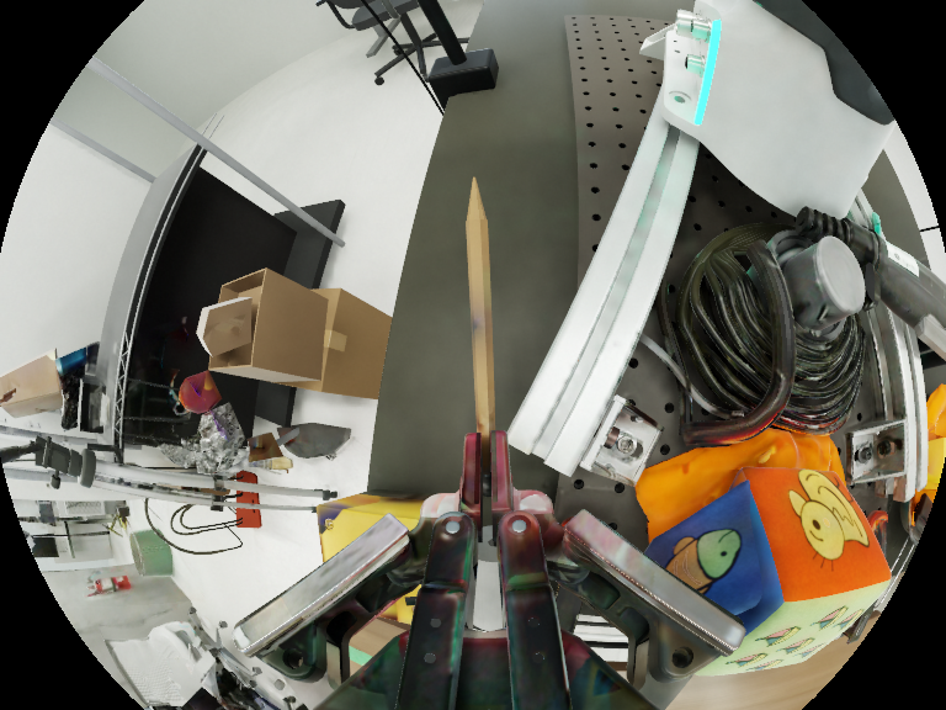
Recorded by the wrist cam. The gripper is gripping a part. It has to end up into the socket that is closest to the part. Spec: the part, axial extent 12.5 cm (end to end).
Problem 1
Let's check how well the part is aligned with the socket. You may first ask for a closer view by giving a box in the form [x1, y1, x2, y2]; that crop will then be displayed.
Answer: [420, 410, 600, 590]
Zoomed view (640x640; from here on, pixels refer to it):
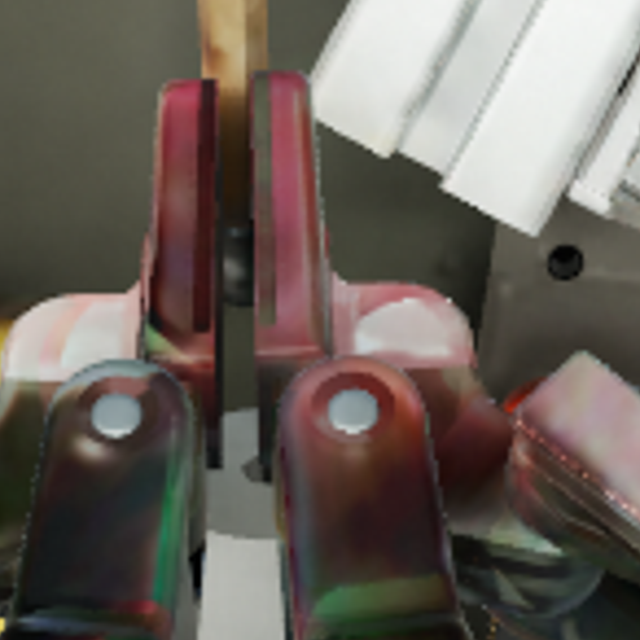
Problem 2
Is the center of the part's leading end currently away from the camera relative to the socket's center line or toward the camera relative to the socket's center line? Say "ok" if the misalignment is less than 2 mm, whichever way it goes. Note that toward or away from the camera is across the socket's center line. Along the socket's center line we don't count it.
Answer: toward
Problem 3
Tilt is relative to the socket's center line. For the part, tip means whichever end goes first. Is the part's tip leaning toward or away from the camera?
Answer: It's leaning away from the camera.
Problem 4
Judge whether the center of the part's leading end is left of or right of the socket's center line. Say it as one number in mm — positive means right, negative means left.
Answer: -3.1
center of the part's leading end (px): [243, 293]
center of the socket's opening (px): [270, 469]
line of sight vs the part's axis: 49 degrees
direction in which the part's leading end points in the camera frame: [0.05, 0.95, 0.30]
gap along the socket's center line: 30.0 mm
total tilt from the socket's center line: 14 degrees
